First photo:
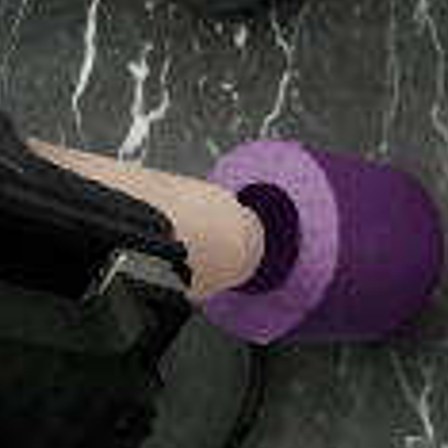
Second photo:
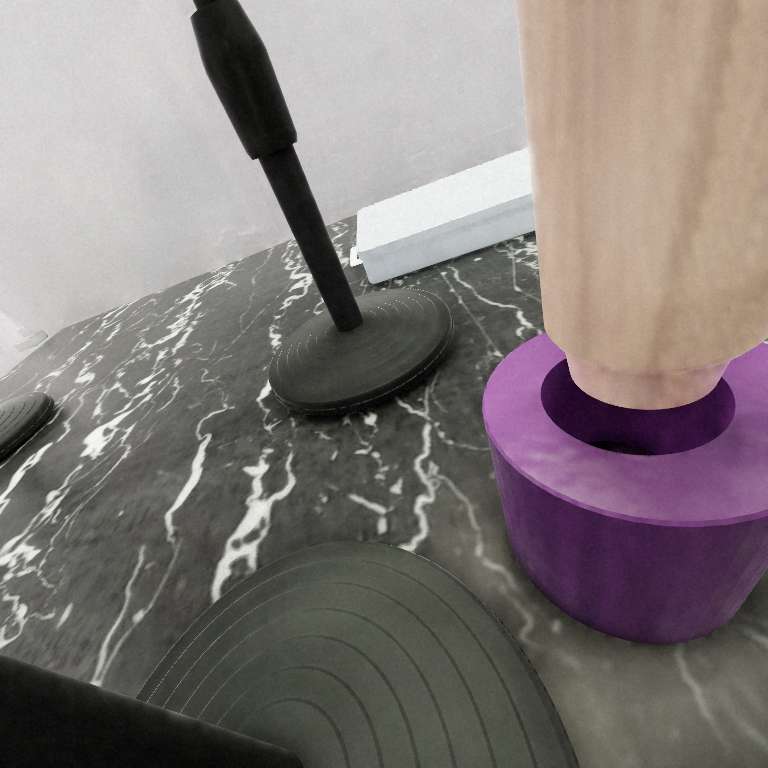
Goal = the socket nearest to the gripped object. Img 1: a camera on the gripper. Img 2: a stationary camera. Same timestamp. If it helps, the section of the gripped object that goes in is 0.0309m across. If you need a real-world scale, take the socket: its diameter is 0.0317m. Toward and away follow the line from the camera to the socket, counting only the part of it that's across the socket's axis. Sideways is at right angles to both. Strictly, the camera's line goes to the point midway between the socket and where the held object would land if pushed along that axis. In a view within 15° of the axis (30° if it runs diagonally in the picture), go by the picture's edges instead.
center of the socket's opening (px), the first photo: (256, 238)
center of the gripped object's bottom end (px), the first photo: (235, 245)
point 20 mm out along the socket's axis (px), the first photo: (205, 231)
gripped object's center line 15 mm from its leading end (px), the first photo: (196, 239)
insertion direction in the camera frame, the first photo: [0.75, 0.24, 0.62]
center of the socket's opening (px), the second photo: (627, 391)
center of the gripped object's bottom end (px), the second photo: (637, 371)
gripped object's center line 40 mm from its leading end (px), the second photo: (668, 108)
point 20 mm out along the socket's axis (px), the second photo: (637, 304)
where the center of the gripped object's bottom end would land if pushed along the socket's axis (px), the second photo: (633, 400)
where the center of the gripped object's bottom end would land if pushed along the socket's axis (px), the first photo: (254, 248)

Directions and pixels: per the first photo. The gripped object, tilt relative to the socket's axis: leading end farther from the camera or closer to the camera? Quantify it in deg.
0°

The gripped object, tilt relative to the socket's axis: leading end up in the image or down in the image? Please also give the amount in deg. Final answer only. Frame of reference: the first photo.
down, 1°

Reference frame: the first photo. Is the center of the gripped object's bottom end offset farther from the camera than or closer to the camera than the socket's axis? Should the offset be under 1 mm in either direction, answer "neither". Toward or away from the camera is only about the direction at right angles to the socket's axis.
neither

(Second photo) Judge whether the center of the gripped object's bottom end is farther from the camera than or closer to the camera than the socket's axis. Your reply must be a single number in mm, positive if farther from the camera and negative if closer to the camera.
-2.3

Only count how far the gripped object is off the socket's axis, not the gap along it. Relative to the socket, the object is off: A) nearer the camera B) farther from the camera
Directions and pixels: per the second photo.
A
